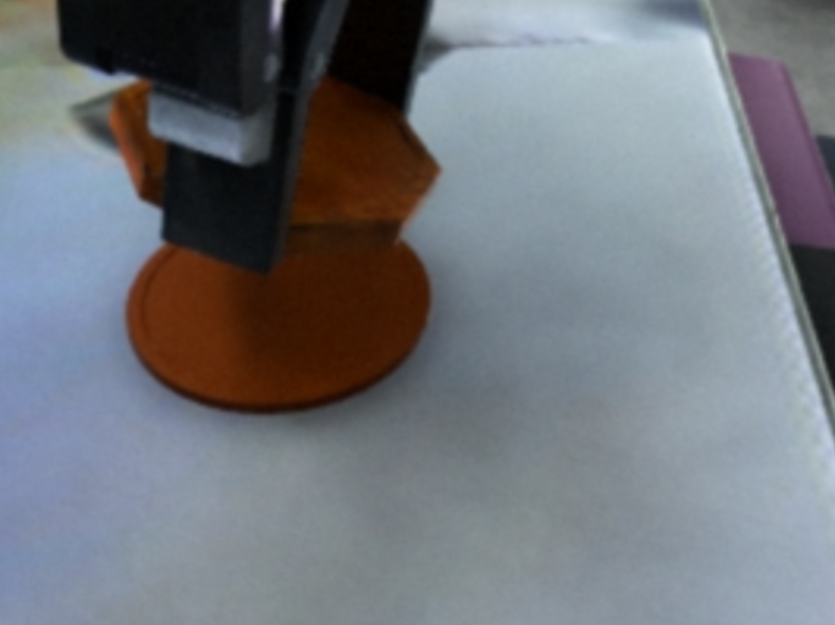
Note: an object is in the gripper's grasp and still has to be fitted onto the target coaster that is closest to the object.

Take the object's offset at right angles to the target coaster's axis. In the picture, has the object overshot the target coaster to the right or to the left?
It has overshot to the left.
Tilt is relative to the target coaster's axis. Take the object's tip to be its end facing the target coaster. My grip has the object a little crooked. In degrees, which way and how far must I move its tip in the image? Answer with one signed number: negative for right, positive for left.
-13°
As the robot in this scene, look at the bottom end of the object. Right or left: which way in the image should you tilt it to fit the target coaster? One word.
right
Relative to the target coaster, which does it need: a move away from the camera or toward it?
toward
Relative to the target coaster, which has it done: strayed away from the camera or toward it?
away
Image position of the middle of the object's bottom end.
[280, 159]
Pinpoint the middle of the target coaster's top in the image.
[287, 291]
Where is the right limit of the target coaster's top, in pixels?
[433, 284]
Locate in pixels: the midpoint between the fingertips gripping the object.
[300, 191]
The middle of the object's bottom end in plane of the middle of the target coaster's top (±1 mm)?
No
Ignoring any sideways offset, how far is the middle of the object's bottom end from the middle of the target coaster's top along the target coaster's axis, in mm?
33.2 mm
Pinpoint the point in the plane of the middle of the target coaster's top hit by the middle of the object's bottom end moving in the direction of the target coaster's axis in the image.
[280, 274]
